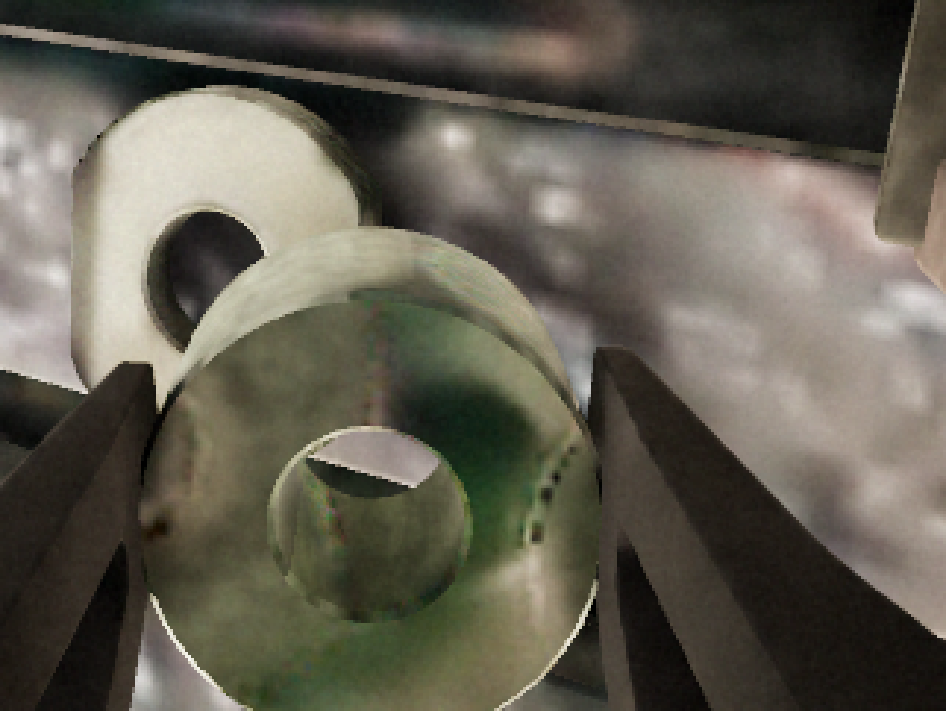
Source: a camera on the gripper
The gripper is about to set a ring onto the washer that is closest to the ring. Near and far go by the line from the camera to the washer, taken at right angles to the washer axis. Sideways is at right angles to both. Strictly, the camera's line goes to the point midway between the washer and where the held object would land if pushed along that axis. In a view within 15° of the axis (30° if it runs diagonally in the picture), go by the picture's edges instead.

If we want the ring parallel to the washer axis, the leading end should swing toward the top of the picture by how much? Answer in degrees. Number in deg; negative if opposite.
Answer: -15
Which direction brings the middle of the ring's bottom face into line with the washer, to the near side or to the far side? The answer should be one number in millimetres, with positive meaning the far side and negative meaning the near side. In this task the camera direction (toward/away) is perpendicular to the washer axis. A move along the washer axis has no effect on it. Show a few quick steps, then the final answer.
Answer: Leading end at (371, 419), washer at (206, 283)
Gap along the axis ≈ 12.0 mm
Pushed straight on, it lands at (410, 384)
Its miss has a component of 127.5 px to the near side
Scale that way ≈ 7.73 px/mm
Offset = 127.5 / 7.73 = 16.5 mm
=> +16.5
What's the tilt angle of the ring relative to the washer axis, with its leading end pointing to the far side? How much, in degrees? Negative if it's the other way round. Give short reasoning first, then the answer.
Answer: Leading end at (371, 419)
20 mm back along its center line: (368, 521)
If it were straight, that would be at (287, 493)
The difference has a component of 49.8 px to the near side
At about 10.17 px/mm, that's 49.8 / 10.17 = 4.9 mm
Its rear end leans asin(4.9 / 20) = 14° that way, so its leading end points to the far side
=> +14
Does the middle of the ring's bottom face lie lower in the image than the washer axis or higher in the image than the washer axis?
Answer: Lower
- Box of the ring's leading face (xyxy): [174, 225, 571, 607]
